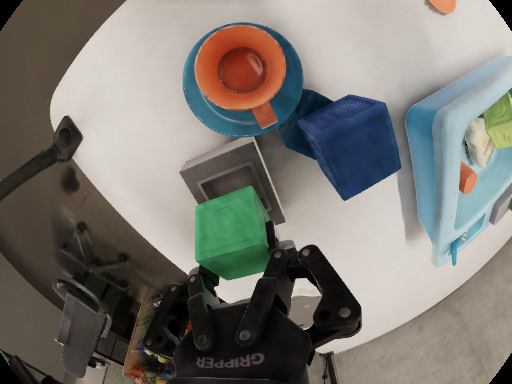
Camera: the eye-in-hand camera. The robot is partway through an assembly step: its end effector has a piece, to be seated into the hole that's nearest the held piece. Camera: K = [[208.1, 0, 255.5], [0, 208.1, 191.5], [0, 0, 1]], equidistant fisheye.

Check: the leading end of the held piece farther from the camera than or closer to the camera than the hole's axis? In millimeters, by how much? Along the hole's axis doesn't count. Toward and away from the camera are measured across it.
closer, 4.0 mm
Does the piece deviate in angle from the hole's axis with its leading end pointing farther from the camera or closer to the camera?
closer
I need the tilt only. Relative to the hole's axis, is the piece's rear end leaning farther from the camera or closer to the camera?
farther
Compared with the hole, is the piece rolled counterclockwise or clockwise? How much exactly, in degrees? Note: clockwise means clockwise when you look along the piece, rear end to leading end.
0°
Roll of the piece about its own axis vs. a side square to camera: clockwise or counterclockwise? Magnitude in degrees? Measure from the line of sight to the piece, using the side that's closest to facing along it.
counterclockwise, 20°
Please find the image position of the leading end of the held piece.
[234, 212]
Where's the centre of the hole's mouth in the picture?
[235, 196]
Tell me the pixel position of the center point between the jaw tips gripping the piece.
[241, 236]
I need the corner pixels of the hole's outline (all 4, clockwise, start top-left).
[200, 184], [249, 164], [268, 208], [223, 223]
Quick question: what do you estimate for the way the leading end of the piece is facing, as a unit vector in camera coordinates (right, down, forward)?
[-0.16, -0.72, 0.67]
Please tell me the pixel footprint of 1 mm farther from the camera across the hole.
0.8
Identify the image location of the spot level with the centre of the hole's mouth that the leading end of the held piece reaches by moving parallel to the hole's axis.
[236, 193]
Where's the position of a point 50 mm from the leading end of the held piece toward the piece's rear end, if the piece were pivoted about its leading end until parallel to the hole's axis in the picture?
[232, 251]
